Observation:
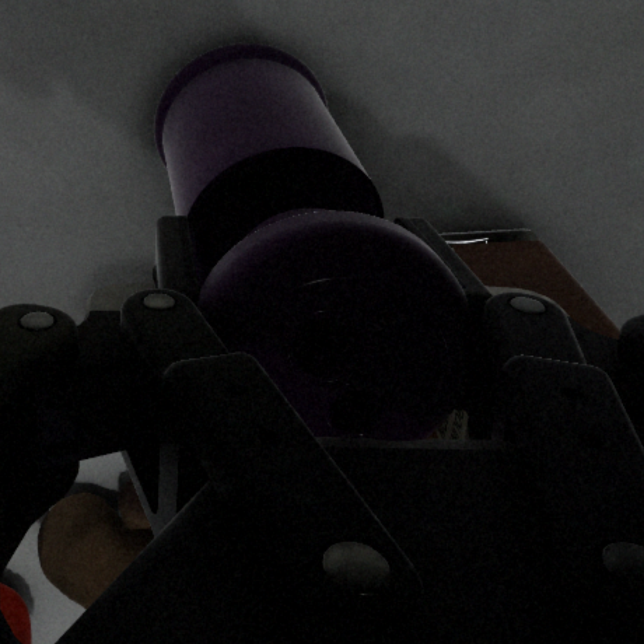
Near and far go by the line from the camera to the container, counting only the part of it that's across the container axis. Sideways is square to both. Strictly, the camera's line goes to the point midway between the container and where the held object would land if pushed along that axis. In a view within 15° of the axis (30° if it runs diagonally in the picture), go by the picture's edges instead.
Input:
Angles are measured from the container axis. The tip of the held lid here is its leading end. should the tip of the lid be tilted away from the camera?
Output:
no
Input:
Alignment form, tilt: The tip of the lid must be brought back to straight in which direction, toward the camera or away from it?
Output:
The tip must be brought back 8° toward the camera.
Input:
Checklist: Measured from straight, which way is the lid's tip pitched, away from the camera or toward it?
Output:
The tip is pitched 8° away from the camera.
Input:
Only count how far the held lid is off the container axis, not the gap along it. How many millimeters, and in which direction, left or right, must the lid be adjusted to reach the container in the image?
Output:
1.1 mm, left
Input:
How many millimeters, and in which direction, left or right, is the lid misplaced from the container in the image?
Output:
1.1 mm, right
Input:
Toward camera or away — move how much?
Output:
1.6 mm away from the camera.
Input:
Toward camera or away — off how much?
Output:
1.6 mm toward the camera.
